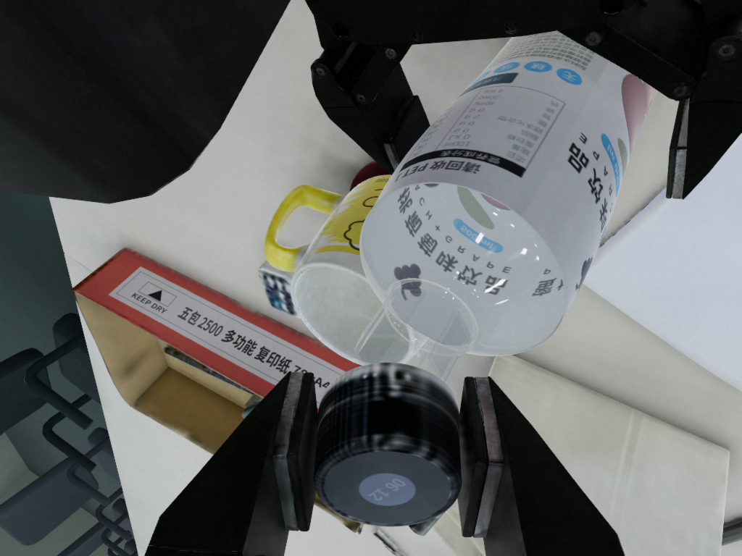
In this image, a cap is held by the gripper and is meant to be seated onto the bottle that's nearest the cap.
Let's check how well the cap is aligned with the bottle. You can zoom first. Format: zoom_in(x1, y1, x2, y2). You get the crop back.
zoom_in(260, 260, 510, 510)
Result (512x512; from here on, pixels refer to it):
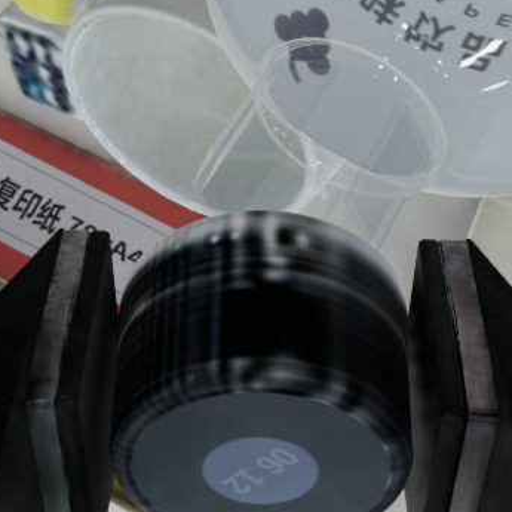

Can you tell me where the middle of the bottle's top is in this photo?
(283, 223)

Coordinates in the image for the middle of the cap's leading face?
(262, 308)

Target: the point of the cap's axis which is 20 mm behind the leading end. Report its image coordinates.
(259, 469)

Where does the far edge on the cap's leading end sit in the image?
(227, 392)

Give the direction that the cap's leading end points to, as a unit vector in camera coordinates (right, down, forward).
[0.04, -0.61, 0.80]

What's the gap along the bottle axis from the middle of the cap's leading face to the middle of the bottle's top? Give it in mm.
14.2 mm

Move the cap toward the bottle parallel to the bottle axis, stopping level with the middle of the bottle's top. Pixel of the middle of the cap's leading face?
(317, 215)

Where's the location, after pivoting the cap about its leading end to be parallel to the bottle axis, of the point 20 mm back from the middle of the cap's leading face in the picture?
(172, 462)

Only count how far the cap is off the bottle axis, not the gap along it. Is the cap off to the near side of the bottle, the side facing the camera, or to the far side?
near

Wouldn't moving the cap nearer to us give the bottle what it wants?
No

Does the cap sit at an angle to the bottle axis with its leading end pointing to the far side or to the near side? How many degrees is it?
Far side, 17 degrees

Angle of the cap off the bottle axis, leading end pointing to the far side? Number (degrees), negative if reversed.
17

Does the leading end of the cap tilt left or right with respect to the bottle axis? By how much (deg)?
Left, 22 degrees

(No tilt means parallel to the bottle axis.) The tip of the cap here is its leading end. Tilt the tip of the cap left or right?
Right
